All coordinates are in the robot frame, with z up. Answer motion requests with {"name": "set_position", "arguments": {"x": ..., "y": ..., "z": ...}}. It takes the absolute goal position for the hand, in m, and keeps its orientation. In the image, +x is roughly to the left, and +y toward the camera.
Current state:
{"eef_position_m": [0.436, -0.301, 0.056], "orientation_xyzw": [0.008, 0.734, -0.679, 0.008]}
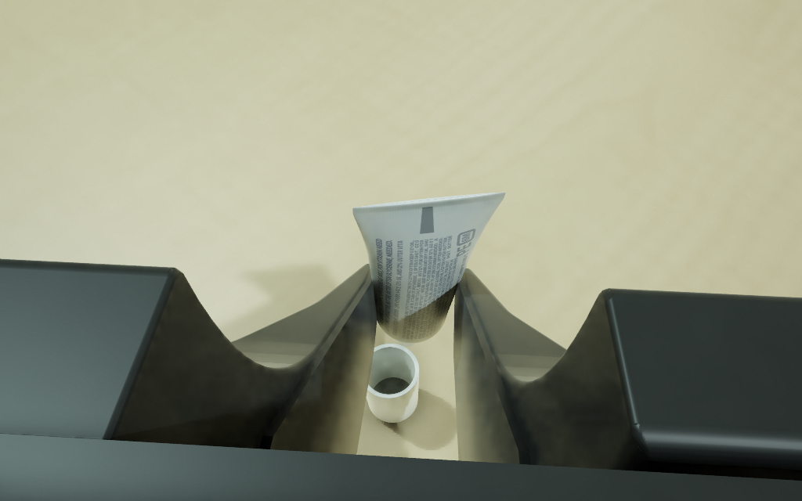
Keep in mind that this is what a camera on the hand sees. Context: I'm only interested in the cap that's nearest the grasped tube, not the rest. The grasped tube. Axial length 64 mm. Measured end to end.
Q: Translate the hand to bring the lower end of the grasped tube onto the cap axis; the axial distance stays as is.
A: {"name": "set_position", "arguments": {"x": 0.441, "y": -0.298, "z": 0.056}}
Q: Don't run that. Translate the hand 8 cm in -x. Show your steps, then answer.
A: Now at [0.436, -0.301, 0.056]
Move by [-0.080, 0.000, 0.000]
x: 0.436 - 0.080 = 0.356
y: -0.301 + 0.000 = -0.301
z: 0.056 + 0.000 = 0.056
Answer: {"name": "set_position", "arguments": {"x": 0.356, "y": -0.301, "z": 0.056}}
